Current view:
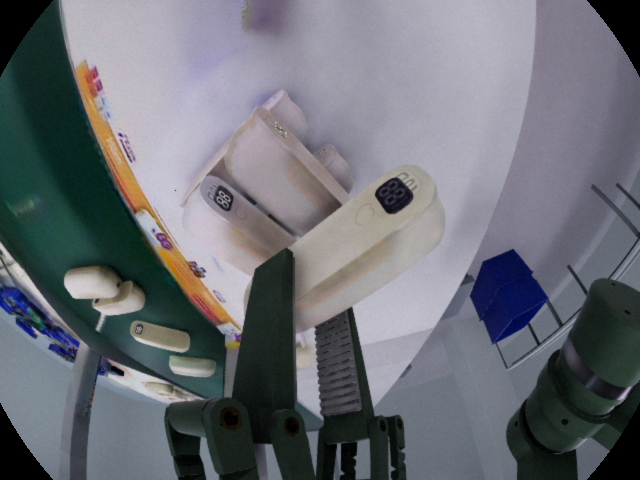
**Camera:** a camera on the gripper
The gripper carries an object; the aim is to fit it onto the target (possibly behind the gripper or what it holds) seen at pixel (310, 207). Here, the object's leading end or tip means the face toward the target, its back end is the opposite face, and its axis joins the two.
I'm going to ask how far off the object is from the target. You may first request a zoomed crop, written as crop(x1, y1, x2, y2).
crop(120, 50, 430, 360)
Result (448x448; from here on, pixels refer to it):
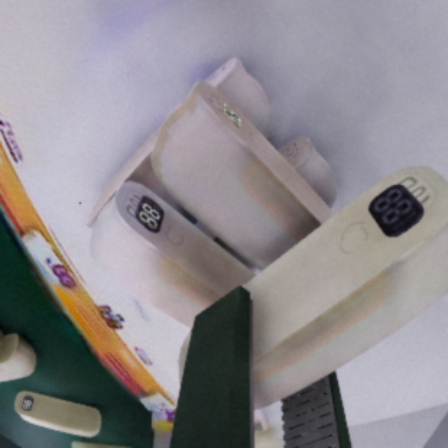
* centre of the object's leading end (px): [307, 274]
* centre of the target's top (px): [275, 227]
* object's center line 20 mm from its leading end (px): [321, 313]
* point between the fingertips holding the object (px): [268, 341]
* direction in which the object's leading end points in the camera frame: [-0.19, -0.65, 0.74]
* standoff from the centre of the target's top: 17.0 mm
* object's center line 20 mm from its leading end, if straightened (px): [317, 315]
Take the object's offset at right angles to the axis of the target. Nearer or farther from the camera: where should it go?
nearer
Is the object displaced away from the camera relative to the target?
Yes
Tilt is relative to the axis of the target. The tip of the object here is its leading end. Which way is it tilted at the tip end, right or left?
left
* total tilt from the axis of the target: 4°
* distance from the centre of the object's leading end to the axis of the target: 13.9 mm
